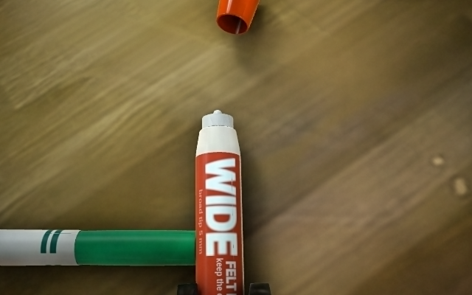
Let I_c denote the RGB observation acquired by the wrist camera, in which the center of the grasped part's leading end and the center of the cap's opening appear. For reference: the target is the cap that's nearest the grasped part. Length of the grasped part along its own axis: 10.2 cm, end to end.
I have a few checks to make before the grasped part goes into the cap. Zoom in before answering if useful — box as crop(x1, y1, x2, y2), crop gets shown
crop(80, 0, 330, 250)
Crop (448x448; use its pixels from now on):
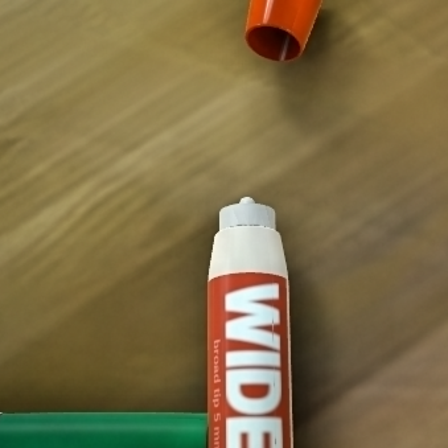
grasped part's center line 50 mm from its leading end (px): (250, 416)
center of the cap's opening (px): (273, 43)
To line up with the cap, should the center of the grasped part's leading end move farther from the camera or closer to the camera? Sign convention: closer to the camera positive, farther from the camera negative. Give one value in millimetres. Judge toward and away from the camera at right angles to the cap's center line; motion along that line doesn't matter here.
2.7
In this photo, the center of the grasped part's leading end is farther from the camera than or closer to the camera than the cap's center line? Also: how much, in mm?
farther, 2.7 mm
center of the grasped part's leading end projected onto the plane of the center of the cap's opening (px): (285, 54)
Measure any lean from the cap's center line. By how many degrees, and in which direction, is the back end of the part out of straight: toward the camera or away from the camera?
4°, away from the camera
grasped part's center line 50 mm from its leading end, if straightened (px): (190, 406)
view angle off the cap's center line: 55 degrees
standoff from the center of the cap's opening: 40.3 mm
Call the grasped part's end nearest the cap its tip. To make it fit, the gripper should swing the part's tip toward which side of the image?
Right
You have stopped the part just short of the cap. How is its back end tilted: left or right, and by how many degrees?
Right, 15°
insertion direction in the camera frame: [0.22, -0.90, 0.37]
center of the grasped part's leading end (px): (247, 197)
